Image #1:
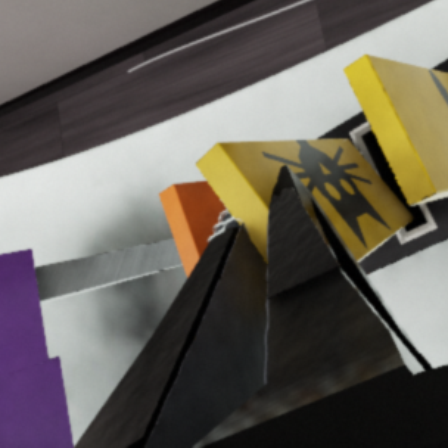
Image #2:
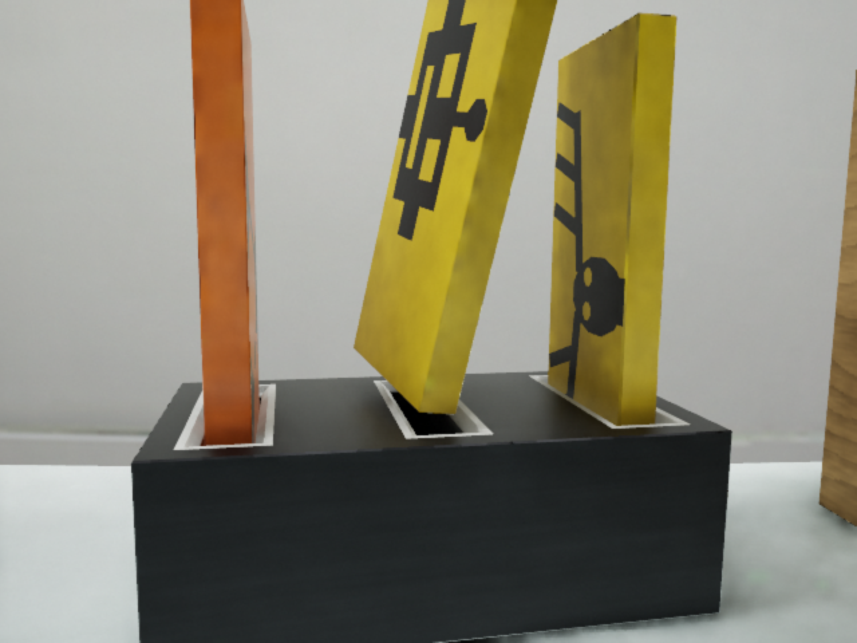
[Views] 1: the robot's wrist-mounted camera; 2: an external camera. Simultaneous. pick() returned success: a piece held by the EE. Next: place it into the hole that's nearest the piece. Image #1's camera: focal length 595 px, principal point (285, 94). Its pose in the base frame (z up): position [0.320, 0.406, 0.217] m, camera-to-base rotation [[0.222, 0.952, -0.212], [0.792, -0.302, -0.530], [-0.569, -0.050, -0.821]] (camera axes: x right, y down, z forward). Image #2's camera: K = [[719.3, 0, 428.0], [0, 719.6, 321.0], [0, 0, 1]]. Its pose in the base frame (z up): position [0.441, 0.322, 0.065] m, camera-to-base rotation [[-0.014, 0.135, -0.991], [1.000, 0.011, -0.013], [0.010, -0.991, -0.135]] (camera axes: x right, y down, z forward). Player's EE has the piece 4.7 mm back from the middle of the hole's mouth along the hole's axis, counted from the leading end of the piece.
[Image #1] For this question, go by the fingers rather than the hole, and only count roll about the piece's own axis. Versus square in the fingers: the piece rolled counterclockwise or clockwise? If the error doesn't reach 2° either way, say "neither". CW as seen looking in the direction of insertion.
Counterclockwise
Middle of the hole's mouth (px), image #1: (390, 177)
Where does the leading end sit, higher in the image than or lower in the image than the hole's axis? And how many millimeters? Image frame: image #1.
Lower, 0.9 mm
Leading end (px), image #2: (399, 378)
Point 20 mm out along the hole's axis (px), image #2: (426, 295)
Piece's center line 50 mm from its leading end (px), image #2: (463, 99)
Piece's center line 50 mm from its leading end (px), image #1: (325, 199)
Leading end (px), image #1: (372, 183)
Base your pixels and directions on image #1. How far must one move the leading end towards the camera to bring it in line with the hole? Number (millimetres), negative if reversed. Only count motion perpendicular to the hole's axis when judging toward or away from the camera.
4.7
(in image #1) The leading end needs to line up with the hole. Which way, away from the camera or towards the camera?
Towards
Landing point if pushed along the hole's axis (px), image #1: (378, 182)
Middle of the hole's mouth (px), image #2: (425, 403)
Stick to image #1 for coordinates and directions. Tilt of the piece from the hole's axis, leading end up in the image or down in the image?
Up
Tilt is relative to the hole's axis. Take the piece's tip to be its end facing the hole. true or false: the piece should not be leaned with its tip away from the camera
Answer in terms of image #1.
true
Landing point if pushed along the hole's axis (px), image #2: (398, 404)
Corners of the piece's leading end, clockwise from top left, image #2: (352, 348), (384, 352), (456, 415), (417, 412)
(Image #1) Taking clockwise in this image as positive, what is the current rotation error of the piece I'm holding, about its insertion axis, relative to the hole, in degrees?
-13°
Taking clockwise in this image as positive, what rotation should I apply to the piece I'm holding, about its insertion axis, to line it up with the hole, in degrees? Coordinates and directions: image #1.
+13°
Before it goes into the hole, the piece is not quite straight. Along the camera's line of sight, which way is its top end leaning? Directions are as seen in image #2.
Toward the camera
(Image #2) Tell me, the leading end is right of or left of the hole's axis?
Left
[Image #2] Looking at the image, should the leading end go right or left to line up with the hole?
Right
